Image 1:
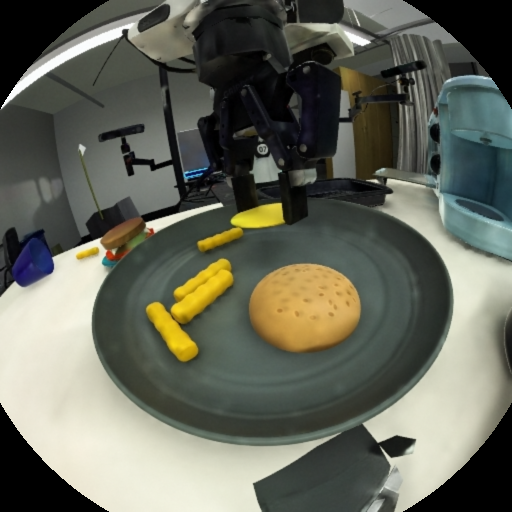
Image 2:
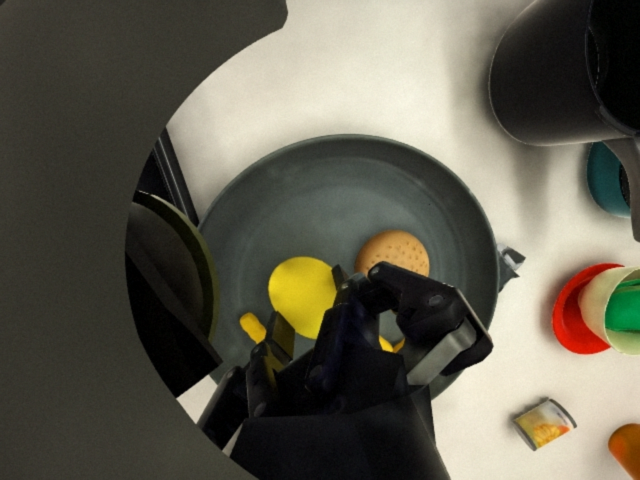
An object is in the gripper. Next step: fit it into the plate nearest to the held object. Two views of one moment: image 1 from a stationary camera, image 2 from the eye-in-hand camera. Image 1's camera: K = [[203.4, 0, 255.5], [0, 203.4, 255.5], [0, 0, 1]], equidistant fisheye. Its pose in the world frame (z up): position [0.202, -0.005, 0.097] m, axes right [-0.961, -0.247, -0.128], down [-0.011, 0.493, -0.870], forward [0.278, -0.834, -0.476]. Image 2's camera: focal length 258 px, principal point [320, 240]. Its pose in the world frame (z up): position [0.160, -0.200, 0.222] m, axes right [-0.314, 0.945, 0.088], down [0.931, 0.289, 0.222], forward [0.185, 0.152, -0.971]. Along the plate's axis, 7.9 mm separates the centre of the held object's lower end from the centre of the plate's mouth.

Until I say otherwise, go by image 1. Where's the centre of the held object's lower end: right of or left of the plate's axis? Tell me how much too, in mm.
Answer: Right, 7.4 mm

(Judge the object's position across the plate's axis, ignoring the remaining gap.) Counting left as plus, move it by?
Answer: 7.4 mm
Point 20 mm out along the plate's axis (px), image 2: [353, 317]
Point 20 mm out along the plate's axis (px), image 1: [260, 211]

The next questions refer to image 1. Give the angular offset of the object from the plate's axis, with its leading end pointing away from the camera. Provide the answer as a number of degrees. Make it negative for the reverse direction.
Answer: -1
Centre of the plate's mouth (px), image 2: [348, 304]

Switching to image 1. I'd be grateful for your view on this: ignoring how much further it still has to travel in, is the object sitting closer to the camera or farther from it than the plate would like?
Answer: farther

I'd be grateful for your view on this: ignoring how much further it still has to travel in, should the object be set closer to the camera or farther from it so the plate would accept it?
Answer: closer
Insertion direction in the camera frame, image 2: [-0.09, -0.22, 0.97]
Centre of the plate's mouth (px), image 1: [263, 238]
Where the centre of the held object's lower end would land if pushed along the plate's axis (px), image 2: [311, 293]
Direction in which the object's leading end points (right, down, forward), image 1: [0.12, 0.88, 0.45]
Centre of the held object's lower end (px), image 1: [270, 214]
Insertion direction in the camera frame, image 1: [0.13, 0.87, 0.48]
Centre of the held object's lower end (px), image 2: [311, 298]
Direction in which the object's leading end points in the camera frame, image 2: [-0.06, -0.21, 0.97]
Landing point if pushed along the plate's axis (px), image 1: [271, 223]

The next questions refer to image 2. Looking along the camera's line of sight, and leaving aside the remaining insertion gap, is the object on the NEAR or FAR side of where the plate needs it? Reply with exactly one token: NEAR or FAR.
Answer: NEAR

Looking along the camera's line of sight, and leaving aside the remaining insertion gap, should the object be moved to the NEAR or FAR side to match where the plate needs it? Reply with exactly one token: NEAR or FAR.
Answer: FAR

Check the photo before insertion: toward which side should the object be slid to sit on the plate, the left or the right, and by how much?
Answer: The right, 25.4 mm

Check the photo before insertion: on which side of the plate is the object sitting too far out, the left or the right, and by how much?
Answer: The left, 25.4 mm
